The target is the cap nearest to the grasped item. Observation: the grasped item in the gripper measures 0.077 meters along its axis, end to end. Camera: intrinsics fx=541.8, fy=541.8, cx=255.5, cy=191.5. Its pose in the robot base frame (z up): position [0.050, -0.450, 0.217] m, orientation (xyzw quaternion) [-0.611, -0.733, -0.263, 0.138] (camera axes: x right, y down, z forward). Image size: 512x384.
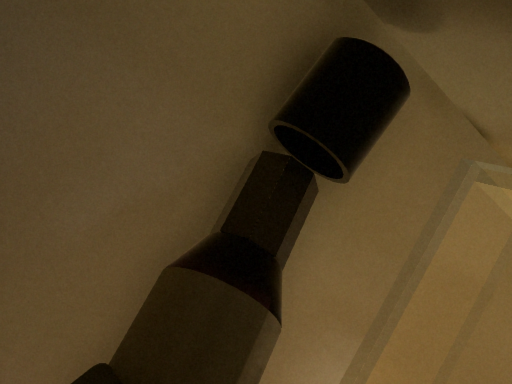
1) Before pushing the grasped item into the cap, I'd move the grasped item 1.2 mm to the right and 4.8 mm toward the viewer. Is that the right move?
Not yet. Swing the grasped item's rear end 9 degrees to the left and 18 degrees away from the viewer, pivoting on its leading end. Then make that move, and slide it straight in.
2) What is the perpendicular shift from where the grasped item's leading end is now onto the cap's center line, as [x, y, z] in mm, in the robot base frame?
[-0.9, -1.5, 4.6]
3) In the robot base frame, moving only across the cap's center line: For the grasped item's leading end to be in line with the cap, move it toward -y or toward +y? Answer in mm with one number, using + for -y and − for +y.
+1.5
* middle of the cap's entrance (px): (308,152)
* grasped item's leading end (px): (284,175)
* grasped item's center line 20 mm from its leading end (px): (246,251)
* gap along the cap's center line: 6.0 mm
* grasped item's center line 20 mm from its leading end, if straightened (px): (229,248)
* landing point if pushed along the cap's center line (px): (299,154)
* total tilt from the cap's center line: 20 degrees
